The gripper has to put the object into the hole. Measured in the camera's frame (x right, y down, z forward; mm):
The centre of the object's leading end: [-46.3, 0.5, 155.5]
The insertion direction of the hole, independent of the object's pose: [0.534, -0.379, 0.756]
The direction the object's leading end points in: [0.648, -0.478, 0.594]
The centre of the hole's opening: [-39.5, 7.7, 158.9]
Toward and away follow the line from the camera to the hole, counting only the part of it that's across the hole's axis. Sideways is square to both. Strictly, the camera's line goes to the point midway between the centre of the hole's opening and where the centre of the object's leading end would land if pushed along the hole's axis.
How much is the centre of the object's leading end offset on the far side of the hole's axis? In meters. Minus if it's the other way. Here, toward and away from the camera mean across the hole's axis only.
0.0004

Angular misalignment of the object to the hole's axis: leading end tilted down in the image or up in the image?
Up

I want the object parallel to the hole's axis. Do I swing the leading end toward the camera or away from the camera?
Away

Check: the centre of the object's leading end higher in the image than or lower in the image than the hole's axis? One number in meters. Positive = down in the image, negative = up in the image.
-0.0099
